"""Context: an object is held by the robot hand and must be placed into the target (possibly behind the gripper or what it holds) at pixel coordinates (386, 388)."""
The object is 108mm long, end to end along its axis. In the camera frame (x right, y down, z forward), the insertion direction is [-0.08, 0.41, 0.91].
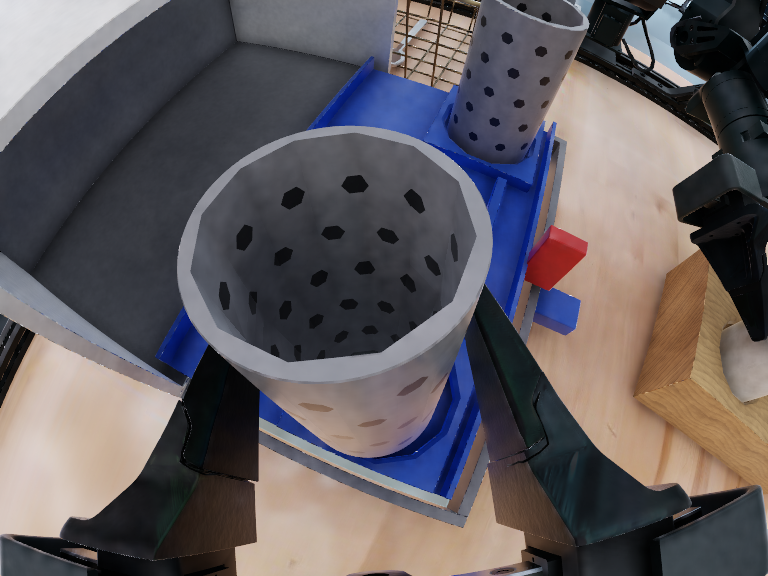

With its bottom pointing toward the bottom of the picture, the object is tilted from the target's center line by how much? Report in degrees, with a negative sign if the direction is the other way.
+6
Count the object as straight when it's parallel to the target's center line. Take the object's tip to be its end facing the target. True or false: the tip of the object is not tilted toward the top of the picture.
True
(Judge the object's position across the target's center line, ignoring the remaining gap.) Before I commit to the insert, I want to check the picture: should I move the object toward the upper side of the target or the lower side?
Move it toward the upper side in the picture.
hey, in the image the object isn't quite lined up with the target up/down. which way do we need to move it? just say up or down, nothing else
up
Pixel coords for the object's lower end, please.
(368, 389)
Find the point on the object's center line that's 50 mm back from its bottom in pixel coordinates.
(357, 346)
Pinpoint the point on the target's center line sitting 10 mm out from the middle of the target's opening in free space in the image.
(388, 384)
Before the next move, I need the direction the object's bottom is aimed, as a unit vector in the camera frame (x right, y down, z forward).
[0.03, 0.51, 0.86]
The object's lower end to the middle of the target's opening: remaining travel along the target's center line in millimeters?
Can't tell exactly from nearly end-on: about 0 to 14 mm. A side view would settle it.
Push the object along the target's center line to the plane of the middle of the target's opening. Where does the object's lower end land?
(367, 392)
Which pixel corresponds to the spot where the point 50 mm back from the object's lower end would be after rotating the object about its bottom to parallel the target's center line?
(374, 364)
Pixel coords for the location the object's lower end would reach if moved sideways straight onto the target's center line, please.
(387, 385)
